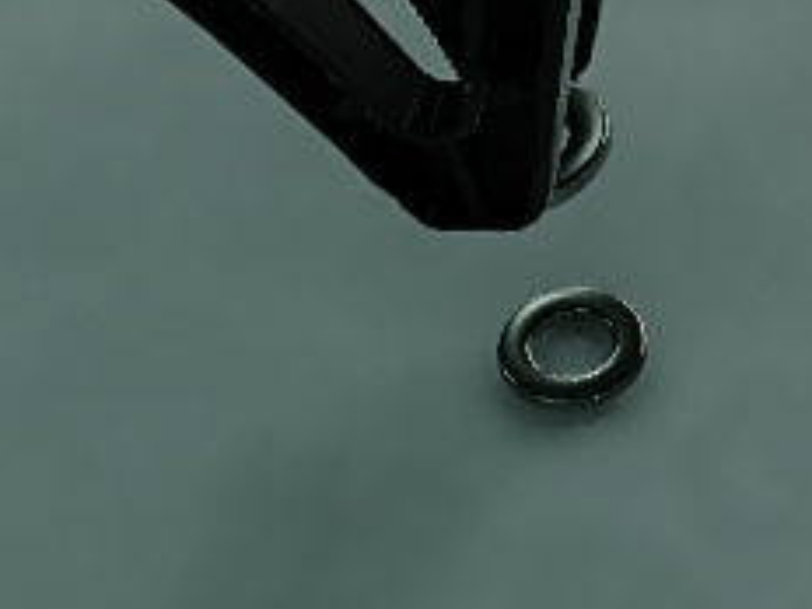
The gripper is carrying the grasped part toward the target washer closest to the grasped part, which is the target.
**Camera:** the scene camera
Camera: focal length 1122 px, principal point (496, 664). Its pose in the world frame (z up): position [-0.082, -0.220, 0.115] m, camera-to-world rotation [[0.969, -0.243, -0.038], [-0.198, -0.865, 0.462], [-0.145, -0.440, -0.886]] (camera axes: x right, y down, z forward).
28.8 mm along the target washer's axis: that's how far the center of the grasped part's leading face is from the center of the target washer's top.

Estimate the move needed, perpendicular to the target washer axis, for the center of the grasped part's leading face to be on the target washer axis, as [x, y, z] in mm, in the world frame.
[2.5, -1.0, 0.0]

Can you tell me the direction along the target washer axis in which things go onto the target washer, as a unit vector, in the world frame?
[0.00, 0.00, -1.00]

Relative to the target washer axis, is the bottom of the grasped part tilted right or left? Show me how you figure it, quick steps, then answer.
Bottom at (523, 155)
10 mm back along its center line: (498, 73)
If it were straight, that would be at (510, 71)
The difference has a component of 12.8 px left
At about 10.03 px/mm, that's 12.8 / 10.03 = 1.3 mm
Its upper end leans asin(1.3 / 10) = 7° that way, so its bottom points right
=> right

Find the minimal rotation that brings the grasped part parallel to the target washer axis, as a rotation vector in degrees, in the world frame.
[2, 7, 0]

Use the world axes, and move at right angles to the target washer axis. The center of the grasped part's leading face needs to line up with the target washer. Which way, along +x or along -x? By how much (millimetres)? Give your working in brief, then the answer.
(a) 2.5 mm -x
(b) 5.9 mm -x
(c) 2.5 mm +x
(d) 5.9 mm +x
Move right ≈ 2.6 mm, along [0.99, -0.12, 0.00]
Move farther from the camera ≈ -0.7 mm, along [0.12, 0.99, 0.00]
x: 2.6 × 0.99 + -0.7 × 0.12 = 2.5 mm
=> c

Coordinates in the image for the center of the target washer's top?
(571, 342)

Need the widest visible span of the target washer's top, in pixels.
152 px

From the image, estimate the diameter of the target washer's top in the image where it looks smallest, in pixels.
115 px

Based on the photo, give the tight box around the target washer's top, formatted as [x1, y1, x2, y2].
[497, 285, 647, 402]

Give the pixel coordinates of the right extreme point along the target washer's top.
(647, 329)

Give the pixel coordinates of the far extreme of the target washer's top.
(563, 286)

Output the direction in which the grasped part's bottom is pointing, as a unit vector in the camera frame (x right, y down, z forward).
[0.27, 0.44, 0.86]

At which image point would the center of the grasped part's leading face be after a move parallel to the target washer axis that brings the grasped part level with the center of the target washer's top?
(550, 341)
